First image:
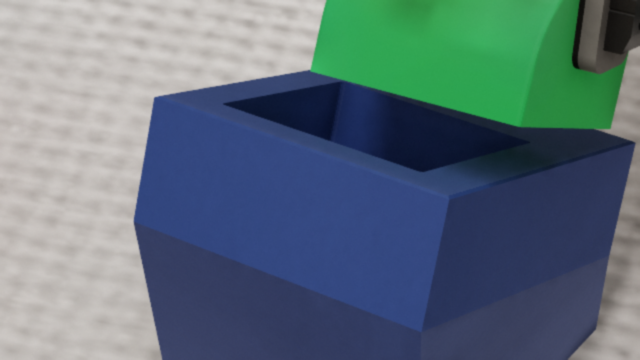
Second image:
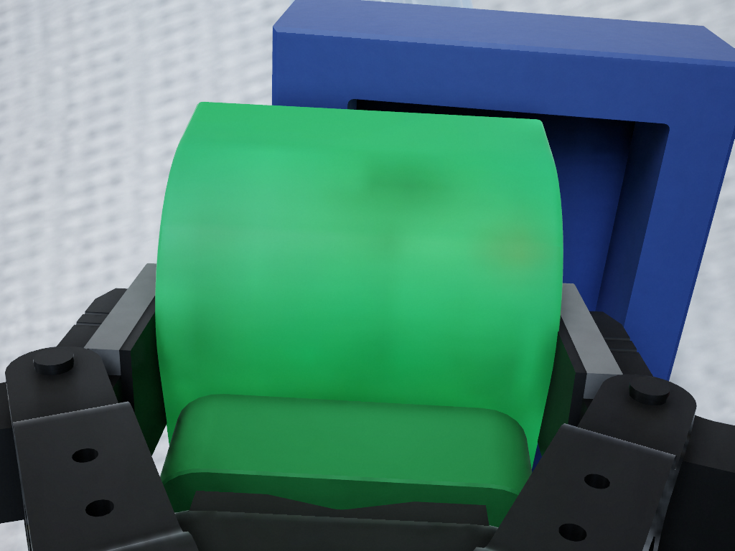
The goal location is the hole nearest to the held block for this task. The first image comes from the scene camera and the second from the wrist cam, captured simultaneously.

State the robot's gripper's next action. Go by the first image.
Swing the held block's rear end 8 deg toward the camera, pivoting on its leading end. Shift the held block 21.2 mm left and 16.1 mm away from the camera. Then guide it straight in.
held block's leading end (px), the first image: (463, 100)
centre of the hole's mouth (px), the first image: (379, 123)
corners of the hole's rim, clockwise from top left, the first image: (220, 103), (342, 81), (531, 142), (421, 172)
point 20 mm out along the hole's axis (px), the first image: (393, 54)
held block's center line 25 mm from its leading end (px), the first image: (484, 9)
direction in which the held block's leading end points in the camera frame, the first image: [-0.21, 0.97, 0.13]
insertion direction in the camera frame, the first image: [-0.18, 0.95, 0.27]
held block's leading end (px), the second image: (363, 255)
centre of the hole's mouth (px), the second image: (488, 255)
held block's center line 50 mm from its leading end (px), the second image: (350, 438)
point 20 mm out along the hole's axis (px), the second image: (493, 300)
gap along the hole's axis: 14.7 mm
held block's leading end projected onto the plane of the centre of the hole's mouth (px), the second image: (368, 225)
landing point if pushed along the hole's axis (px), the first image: (452, 152)
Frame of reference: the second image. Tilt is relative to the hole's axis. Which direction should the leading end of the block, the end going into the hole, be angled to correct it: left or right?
right
